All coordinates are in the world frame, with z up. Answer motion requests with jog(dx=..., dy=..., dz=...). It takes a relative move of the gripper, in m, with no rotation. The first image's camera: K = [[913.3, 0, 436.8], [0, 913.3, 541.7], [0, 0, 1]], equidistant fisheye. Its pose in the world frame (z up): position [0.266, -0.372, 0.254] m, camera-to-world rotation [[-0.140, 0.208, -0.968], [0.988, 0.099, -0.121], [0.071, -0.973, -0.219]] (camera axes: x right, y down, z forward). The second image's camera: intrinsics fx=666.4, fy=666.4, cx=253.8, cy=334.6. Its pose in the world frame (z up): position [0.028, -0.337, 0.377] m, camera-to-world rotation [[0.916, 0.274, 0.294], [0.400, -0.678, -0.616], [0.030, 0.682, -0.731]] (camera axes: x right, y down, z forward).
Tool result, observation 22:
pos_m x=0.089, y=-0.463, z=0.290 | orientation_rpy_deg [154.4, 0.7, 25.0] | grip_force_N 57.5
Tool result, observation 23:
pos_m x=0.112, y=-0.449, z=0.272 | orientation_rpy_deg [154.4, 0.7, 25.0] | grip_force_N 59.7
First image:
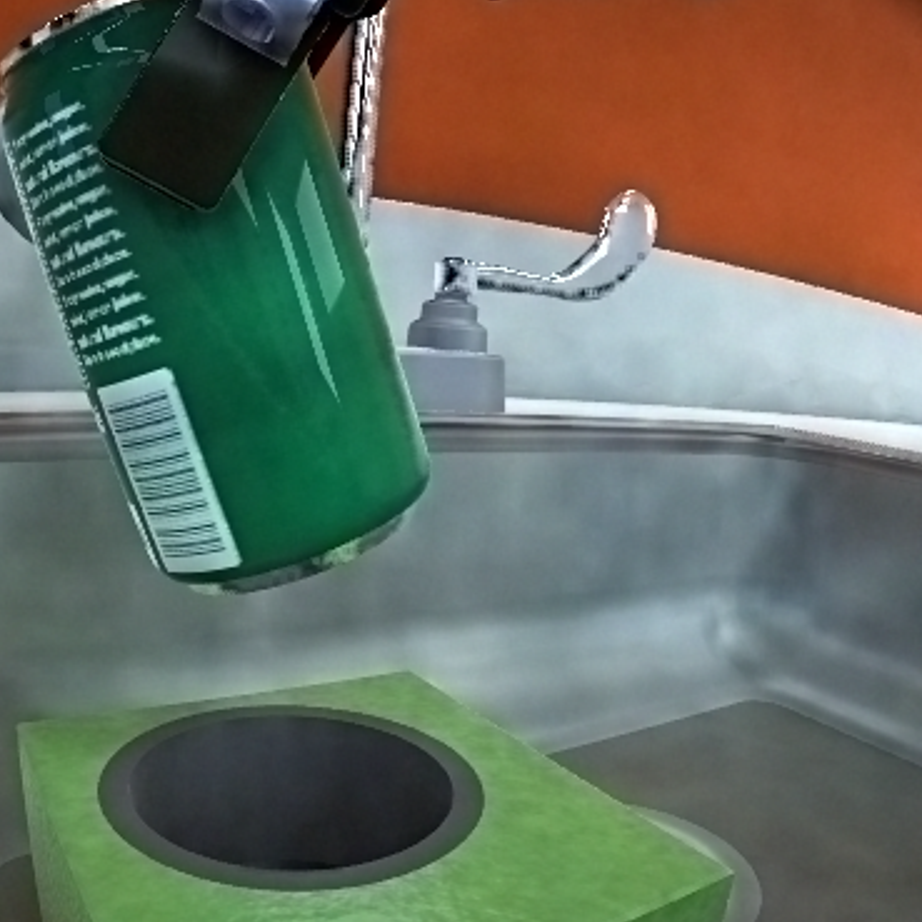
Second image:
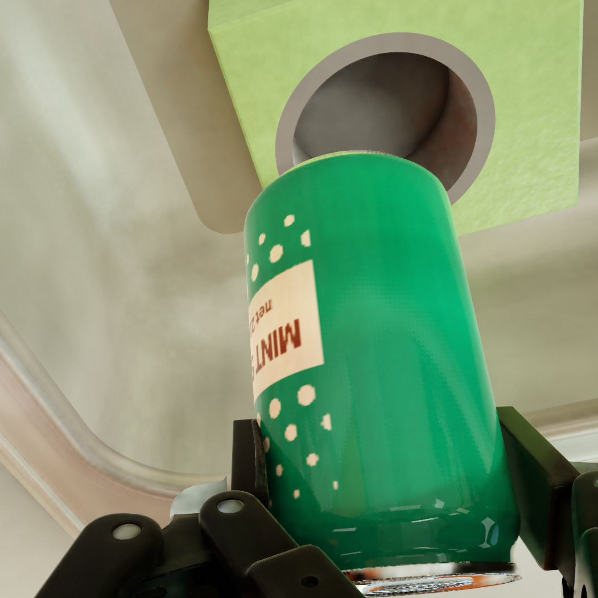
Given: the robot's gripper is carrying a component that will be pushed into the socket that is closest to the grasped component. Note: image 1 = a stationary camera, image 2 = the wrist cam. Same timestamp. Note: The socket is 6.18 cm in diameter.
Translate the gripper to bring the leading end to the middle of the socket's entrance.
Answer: jog(dx=0.020, dy=0.005, dz=-0.043)
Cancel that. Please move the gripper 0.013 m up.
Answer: jog(dx=0.000, dy=0.000, dz=0.013)
